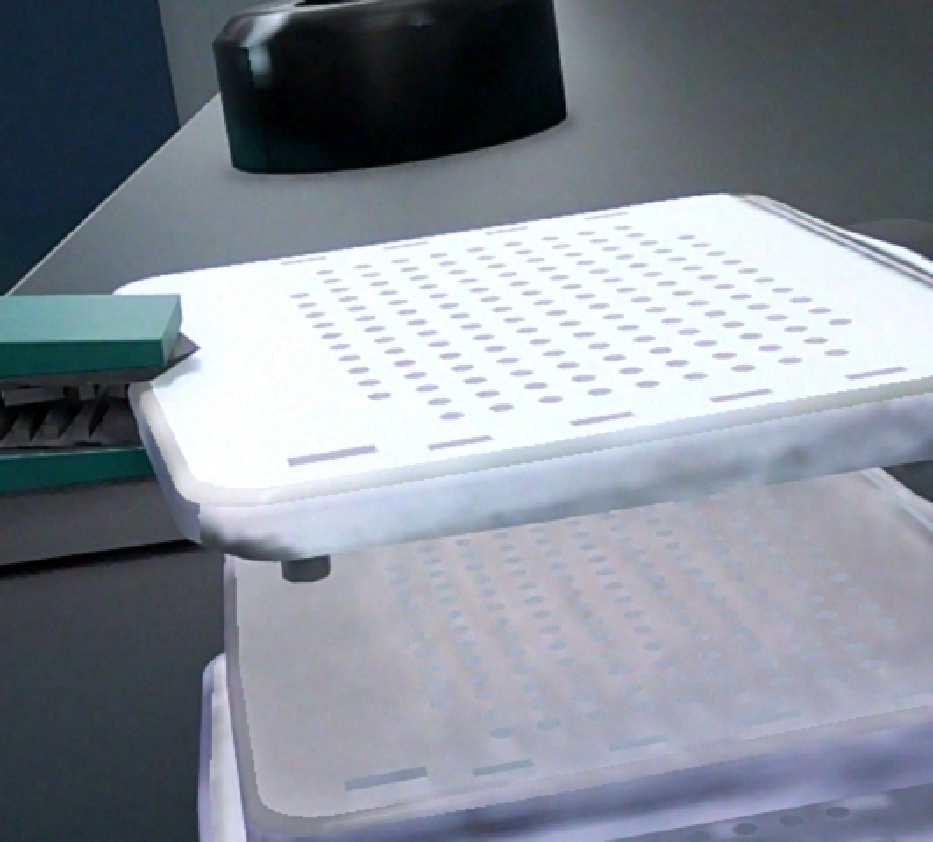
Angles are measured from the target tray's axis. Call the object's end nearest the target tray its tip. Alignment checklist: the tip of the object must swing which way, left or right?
right

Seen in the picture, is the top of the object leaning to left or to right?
right

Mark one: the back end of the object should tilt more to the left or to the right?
left

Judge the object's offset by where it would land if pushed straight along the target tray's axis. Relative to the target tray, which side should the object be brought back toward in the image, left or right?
Right

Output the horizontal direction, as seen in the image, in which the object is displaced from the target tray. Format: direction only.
left

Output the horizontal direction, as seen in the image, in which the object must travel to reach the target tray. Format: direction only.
right

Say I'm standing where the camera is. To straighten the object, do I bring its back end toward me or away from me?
Away

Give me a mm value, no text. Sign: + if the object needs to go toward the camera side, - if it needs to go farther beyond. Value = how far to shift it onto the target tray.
-4.6
